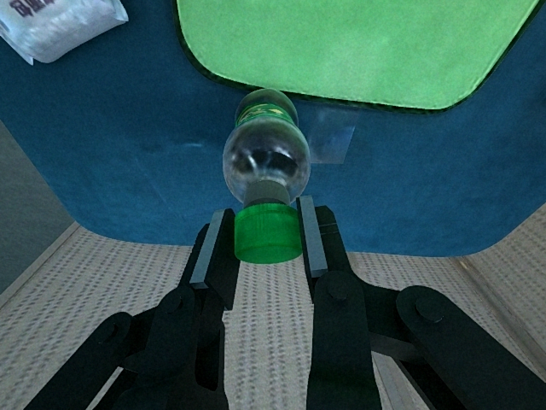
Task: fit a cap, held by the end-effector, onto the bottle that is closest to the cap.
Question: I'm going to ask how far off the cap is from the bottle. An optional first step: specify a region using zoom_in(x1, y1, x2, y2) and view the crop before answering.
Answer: zoom_in(200, 150, 330, 280)
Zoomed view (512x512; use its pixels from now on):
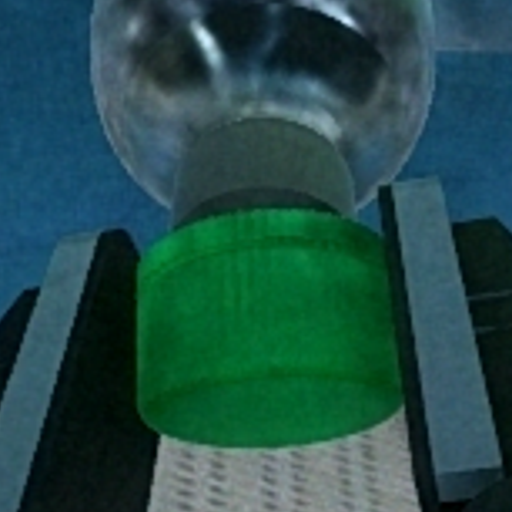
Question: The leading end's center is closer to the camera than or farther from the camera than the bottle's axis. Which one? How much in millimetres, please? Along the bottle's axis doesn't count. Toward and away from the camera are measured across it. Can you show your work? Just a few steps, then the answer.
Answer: Leading end at [266, 270], bottle at [264, 264]
Gap along the axis ≈ 6.9 mm
Pushed straight on, it lands at [266, 232]
Its miss has a component of 31.6 px closer to the camera
Scale that way ≈ 5.81 px/mm
Offset = 31.6 / 5.81 = 5.4 mm
=> 5.4 mm closer
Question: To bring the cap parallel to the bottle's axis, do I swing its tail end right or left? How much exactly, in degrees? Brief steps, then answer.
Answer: Leading end at [266, 270]
10 mm back along its center line: [271, 350]
If it were straight, that would be at [267, 334]
The difference has a component of 4.2 px right
At about 8.94 px/mm, that's 4.2 / 8.94 = 0.5 mm
Its tail end leans asin(0.5 / 10) = 3° that way, so its leading end points left
=> 3 deg left
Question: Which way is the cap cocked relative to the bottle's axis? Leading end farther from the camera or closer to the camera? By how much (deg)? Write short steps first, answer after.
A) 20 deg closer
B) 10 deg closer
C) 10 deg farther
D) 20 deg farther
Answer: If it were straight, the cap would be seen about 44° from end-on
It's seen about 64° from end-on
Its tail end leans 64 - 44 = 20° farther from the camera, so its leading end points closer to the camera
=> A
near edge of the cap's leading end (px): [269, 205]
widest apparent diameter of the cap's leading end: 257 px
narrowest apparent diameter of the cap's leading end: 114 px
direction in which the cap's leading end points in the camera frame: [-0.06, -0.87, 0.49]
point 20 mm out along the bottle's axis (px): [264, 388]
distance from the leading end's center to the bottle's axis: 5.5 mm
